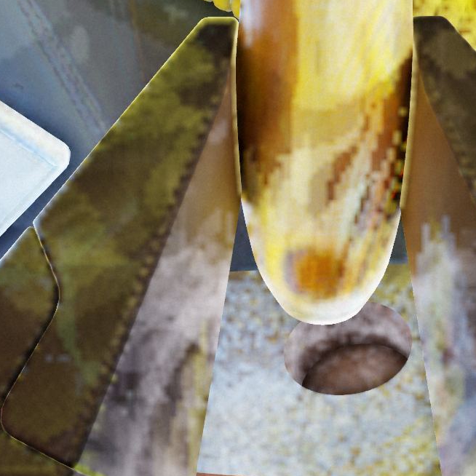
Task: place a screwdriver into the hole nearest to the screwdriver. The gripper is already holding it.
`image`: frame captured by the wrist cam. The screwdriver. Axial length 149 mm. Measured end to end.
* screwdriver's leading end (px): x=323, y=301
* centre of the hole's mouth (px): x=346, y=344
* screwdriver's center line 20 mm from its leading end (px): x=323, y=192
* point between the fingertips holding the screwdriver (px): x=307, y=53
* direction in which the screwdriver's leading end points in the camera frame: [0.05, 0.78, 0.62]
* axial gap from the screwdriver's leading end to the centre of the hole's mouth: 16.1 mm
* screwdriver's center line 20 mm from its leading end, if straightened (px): x=292, y=195
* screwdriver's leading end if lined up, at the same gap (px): x=327, y=278
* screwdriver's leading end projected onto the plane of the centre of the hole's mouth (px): x=343, y=367
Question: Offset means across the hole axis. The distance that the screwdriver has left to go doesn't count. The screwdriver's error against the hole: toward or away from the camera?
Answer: Toward
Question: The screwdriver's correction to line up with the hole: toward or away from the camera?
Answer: Away
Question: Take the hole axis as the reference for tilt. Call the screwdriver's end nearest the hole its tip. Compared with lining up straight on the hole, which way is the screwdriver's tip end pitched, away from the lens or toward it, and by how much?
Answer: Away from the lens, 2.7°
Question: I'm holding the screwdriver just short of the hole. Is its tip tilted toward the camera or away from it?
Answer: Away from the camera.
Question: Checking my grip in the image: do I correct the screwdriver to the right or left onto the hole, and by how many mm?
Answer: Right, 1.6 mm
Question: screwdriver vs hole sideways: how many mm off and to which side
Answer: 1.6 mm, left
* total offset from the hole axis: 5.1 mm
